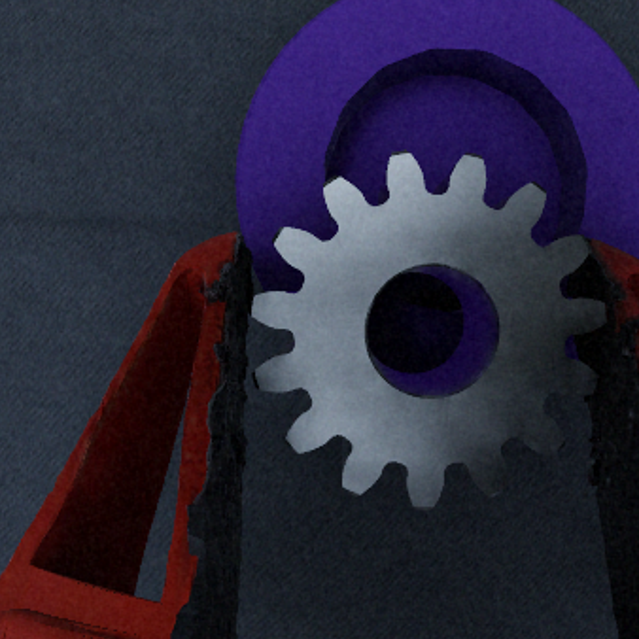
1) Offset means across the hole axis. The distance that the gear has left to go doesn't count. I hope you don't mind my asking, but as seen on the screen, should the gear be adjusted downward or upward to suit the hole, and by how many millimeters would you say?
Upward, 22.7 mm
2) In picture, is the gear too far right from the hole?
No
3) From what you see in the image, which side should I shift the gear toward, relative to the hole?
The right
